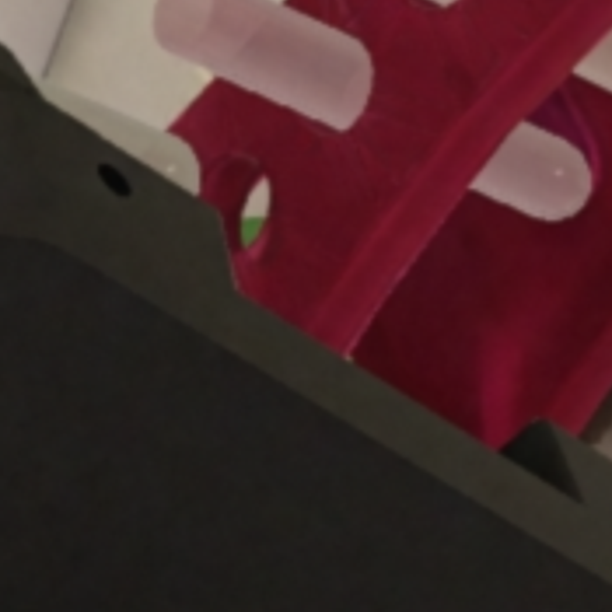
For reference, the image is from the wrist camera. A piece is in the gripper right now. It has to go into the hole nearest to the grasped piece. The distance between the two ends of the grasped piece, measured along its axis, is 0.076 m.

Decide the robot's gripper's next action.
Shift the piece 5.7 mm toward the camera. Then guide it straight in.
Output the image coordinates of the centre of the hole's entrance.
(228, 202)
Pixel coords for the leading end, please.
(187, 188)
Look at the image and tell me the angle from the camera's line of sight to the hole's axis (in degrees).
46.4°
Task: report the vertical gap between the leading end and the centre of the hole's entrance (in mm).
2.4 mm
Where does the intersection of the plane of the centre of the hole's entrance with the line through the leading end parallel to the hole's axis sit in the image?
(199, 192)
